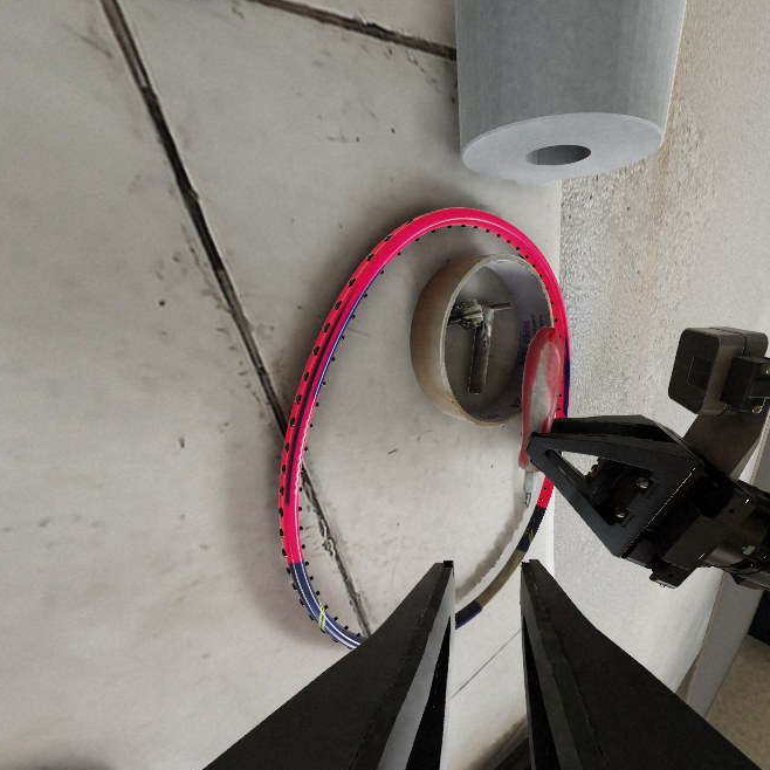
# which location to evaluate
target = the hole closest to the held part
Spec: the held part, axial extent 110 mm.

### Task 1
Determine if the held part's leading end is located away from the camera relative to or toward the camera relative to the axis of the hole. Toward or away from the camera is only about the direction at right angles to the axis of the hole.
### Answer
Away

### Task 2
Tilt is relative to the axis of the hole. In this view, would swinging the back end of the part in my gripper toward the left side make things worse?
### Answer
Yes

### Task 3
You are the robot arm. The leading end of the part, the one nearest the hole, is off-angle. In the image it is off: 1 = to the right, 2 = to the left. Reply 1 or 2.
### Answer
1

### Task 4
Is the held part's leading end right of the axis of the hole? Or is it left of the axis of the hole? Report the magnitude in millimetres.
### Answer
Right, 0.3 mm

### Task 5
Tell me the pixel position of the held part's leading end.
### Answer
(548, 326)

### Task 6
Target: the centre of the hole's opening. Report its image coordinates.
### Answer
(557, 156)

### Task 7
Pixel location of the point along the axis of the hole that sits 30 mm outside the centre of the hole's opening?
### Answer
(552, 244)

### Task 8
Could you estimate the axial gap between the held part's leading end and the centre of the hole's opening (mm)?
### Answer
64.3 mm

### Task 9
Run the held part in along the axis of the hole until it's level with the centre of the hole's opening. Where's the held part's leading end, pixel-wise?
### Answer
(557, 163)
